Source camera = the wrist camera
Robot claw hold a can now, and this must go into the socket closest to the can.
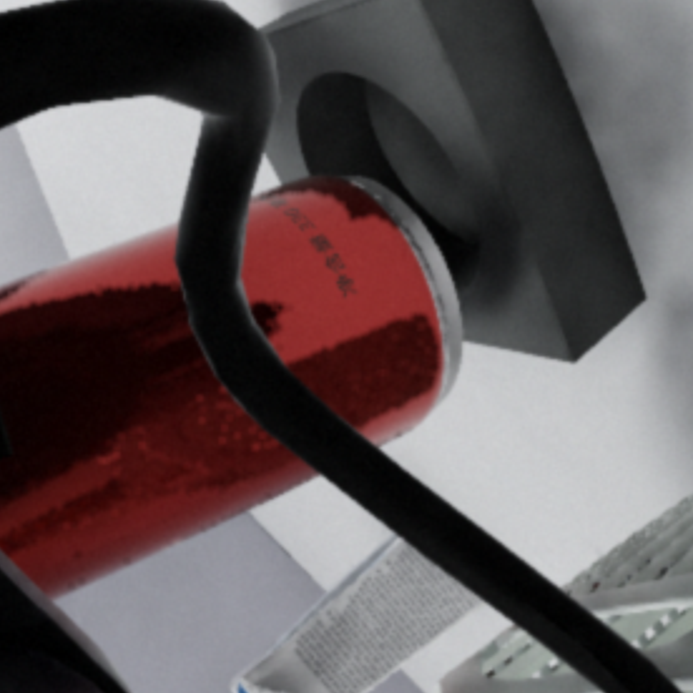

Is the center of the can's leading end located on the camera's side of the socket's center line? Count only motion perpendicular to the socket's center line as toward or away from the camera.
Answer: Yes
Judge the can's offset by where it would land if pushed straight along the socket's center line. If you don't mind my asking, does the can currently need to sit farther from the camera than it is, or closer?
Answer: farther
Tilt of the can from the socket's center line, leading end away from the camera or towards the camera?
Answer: Away
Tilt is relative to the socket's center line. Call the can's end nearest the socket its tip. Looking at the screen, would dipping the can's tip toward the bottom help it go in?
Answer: No
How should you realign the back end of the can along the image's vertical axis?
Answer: Tilt it down
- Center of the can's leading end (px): (384, 293)
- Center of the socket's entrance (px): (382, 189)
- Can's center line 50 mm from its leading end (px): (178, 378)
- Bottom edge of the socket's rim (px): (457, 295)
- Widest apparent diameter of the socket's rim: 261 px
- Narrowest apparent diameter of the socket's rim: 129 px
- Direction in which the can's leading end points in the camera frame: [0.87, -0.38, 0.31]
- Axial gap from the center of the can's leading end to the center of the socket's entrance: 2.1 cm
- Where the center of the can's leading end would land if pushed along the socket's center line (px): (451, 243)
